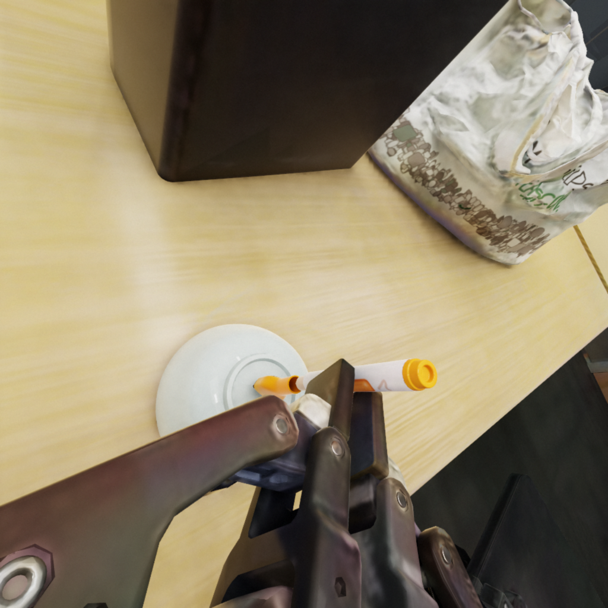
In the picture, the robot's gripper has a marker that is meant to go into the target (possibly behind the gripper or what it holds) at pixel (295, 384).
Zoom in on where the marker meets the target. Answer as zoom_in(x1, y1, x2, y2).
zoom_in(260, 330, 360, 430)
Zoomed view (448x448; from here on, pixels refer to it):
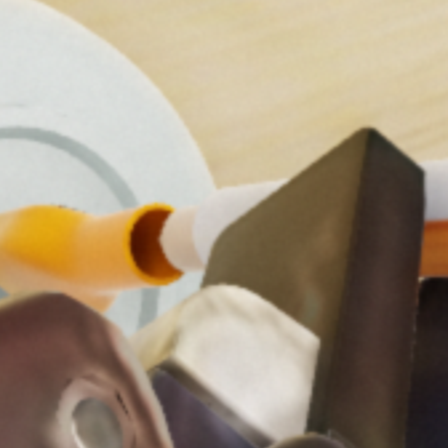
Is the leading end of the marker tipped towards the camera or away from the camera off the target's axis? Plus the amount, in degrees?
2.6 degrees away
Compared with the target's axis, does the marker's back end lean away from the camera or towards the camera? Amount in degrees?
2.6 degrees towards
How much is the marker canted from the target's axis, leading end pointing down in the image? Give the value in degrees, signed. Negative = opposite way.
-3.2
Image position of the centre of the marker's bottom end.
[164, 240]
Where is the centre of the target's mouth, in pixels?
[160, 243]
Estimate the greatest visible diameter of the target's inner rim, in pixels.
71
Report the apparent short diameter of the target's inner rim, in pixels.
60
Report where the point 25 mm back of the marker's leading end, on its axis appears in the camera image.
[261, 235]
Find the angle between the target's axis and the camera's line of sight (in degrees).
28.2
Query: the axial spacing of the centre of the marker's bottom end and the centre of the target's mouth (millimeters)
1
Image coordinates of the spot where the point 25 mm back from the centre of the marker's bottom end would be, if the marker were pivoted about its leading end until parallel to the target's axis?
[268, 220]
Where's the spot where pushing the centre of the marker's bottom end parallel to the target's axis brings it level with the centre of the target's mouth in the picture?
[159, 241]
